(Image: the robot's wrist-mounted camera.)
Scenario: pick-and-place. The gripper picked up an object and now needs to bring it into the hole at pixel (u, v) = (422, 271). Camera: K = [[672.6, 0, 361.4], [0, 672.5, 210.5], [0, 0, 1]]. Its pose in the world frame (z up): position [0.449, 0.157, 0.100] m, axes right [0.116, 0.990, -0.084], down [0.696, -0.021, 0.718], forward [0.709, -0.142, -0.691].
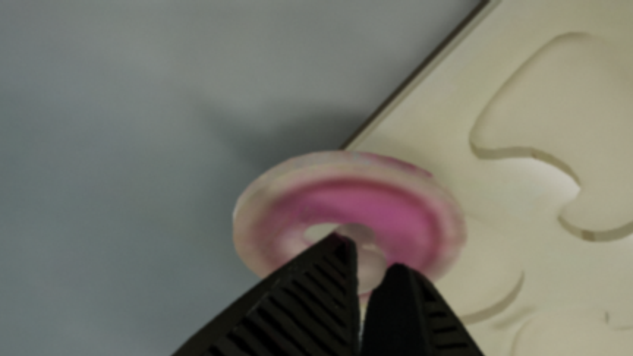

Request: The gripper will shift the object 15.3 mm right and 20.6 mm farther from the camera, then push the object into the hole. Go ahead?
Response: No. Swing the object's back end 10 degrees left and 2 degrees closer to the camera, pivoting on its leading end. Then make that move, and guide it straight in.

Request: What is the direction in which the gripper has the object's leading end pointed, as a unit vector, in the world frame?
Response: [-0.06, -0.17, -0.98]

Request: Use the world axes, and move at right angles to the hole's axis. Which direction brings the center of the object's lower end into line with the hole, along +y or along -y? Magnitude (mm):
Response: 12.3 mm +y

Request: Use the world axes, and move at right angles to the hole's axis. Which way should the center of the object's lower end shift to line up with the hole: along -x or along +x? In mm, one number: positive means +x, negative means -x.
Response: +22.5

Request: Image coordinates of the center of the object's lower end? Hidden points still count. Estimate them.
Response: (350, 231)

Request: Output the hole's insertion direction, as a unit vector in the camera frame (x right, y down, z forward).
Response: [0.08, -0.72, 0.69]

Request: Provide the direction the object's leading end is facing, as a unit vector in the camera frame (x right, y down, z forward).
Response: [-0.09, -0.74, 0.66]

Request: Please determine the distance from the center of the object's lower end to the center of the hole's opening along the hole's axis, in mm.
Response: 8.4

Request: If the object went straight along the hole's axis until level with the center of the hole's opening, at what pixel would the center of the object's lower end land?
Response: (354, 200)
